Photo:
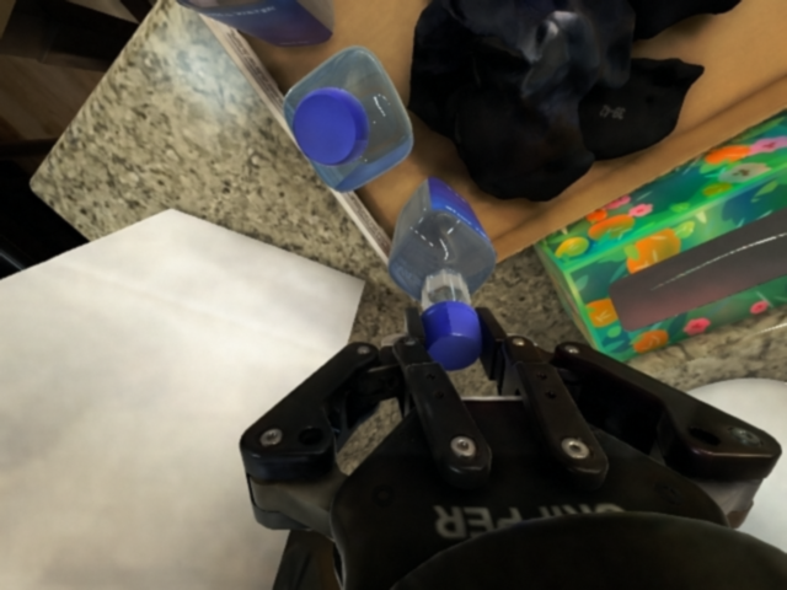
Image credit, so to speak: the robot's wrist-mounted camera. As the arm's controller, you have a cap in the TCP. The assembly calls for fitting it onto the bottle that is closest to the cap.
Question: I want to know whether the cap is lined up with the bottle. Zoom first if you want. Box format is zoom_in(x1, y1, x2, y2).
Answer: zoom_in(400, 250, 530, 380)
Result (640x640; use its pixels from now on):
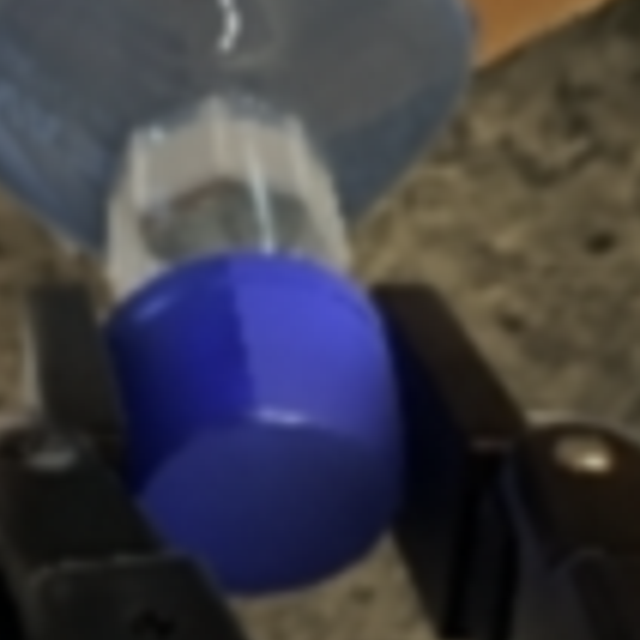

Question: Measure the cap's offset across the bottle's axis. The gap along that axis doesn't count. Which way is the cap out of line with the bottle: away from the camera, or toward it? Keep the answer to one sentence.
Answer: It is out of line away from the camera.

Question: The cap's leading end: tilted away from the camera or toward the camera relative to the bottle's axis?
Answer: Toward

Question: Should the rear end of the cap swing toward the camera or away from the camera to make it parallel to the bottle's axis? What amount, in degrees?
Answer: Toward, 9 deg

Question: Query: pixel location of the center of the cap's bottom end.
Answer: (233, 360)

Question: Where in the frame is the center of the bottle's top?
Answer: (227, 269)

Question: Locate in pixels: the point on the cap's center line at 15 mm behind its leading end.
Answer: (255, 463)

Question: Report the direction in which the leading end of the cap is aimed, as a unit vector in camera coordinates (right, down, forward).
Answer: [-0.01, -0.62, 0.79]

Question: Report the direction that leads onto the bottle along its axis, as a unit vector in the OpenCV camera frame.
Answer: [0.09, -0.50, 0.86]

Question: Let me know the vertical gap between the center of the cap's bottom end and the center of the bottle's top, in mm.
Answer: 6.5 mm

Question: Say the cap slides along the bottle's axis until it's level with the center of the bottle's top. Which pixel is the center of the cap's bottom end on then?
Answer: (230, 326)

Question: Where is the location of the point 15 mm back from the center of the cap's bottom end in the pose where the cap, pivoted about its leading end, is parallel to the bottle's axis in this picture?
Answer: (242, 448)

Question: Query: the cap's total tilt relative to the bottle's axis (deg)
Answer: 9 deg
